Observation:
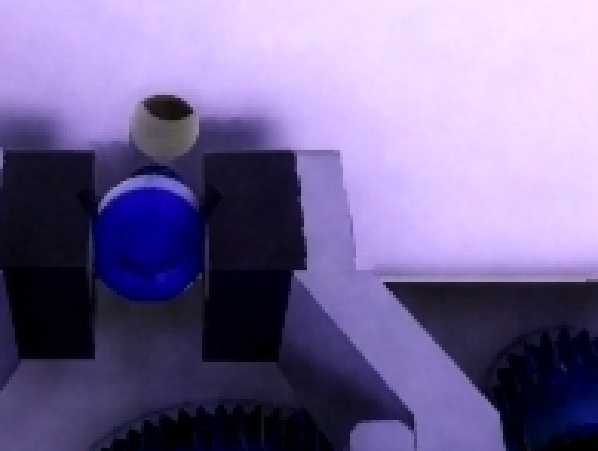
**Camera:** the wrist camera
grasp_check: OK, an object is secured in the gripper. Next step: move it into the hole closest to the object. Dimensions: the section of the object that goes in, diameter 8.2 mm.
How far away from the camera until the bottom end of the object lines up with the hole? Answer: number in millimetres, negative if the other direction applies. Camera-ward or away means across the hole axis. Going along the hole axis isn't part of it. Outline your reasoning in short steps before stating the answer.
Leading end at (155, 194), hole at (164, 127)
Gap along the axis ≈ 2.1 mm
Pushed straight in, it lands at (157, 188)
Its miss has a component of 60.5 px farther from the camera
Scale that way ≈ 6.89 px/mm
Offset = 60.5 / 6.89 = 8.8 mm
Final answer: -8.8
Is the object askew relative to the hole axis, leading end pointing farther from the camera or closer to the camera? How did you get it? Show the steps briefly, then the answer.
If it were straight, the object would be seen about 26° from end-on
It's seen about 11° from end-on
Its back end leans 26 - 11 = 15° closer to the camera, so its leading end points farther from the camera
Final answer: Farther
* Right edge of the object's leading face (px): (186, 200)
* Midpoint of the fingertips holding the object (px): (150, 176)
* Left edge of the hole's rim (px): (130, 121)
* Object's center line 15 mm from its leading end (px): (153, 218)
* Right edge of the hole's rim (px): (197, 133)
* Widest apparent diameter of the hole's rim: 68 px
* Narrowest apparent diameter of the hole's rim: 63 px
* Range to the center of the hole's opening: 14.4 cm
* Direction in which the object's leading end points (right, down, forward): [0.08, -0.07, 0.99]
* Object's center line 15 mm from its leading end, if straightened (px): (146, 248)
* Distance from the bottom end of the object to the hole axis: 8.8 mm
